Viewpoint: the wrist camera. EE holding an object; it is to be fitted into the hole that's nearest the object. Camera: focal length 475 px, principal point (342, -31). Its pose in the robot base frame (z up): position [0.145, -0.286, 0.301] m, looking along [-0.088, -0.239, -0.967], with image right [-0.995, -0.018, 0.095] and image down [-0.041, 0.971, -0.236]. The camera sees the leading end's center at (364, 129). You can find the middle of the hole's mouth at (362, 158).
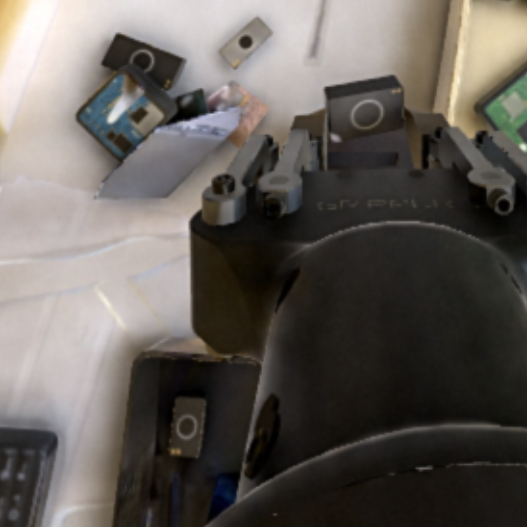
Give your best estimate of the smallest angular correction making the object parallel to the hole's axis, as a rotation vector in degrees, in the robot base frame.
[7, -2, -5]

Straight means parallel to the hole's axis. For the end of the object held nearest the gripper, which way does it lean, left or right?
left

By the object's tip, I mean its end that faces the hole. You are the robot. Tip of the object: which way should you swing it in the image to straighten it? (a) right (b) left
b

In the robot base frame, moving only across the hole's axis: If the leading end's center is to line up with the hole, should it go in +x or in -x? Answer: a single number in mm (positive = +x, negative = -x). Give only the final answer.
0

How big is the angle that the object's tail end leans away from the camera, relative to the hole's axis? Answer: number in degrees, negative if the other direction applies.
-8

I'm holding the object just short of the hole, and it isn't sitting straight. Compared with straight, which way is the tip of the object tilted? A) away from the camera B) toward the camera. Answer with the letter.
A

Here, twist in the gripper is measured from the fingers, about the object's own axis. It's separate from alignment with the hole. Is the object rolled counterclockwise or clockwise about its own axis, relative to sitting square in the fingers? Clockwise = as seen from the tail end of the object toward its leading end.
counterclockwise

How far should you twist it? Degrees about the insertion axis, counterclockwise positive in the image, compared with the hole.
-10

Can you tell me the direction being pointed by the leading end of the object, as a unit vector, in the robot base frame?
[-0.11, 0.84, -0.52]

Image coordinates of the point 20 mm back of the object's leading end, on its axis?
(363, 93)

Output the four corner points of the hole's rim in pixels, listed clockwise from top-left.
(324, 151), (397, 152), (401, 166), (325, 165)

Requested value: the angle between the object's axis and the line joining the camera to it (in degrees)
53°

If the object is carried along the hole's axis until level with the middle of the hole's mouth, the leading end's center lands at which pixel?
(362, 159)

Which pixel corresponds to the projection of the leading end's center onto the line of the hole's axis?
(364, 129)

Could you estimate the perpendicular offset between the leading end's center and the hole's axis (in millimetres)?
0 mm

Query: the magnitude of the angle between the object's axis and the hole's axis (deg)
9°
